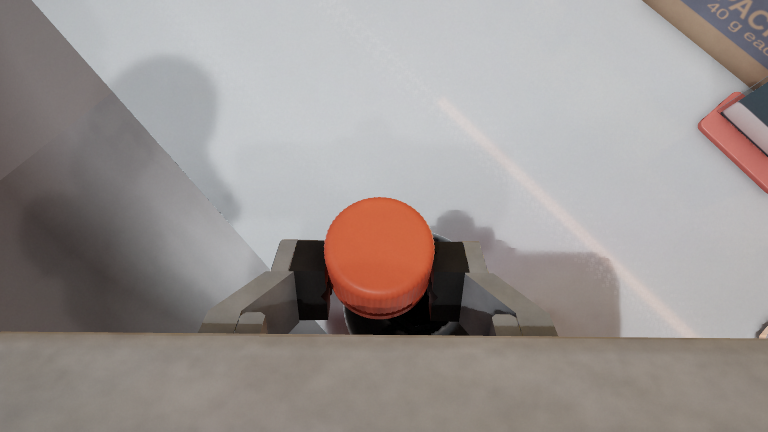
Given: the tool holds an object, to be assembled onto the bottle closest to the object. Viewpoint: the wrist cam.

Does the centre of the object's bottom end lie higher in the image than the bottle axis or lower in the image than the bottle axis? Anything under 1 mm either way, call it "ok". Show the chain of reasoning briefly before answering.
Leading end at x=379, y=269, bottle at x=422, y=291
Gap along the axis ≈ 7.8 mm
Pushed straight on, it lands at x=380, y=272
Its miss has a component of 19.3 px up in the image
Scale that way ≈ 3.19 px/mm
Offset = 19.3 / 3.19 = 6.1 mm
Answer: Higher
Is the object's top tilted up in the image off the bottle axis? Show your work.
Leading end at x=379, y=269
20 mm back along its center line: x=379, y=245
If it were straight, that would be at x=377, y=260
The difference has a component of 14.8 px up in the image
At about 3.78 px/mm, that's 14.8 / 3.78 = 3.9 mm
Its top leans asin(3.9 / 20) = 11° that way, so its leading end points down in the image
Answer: Yes
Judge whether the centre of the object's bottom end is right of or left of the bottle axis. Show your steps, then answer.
Leading end at x=379, y=269, bottle at x=422, y=291
Gap along the axis ≈ 7.8 mm
Pushed straight on, it lands at x=380, y=272
Its miss has a component of 41.5 px left
Scale that way ≈ 3.17 px/mm
Offset = 41.5 / 3.17 = 13.1 mm
Answer: Left
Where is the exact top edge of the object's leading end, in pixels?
x=379, y=222
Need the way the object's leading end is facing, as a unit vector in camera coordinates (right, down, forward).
[0.00, 0.41, 0.91]
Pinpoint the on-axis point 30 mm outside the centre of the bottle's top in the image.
x=428, y=282
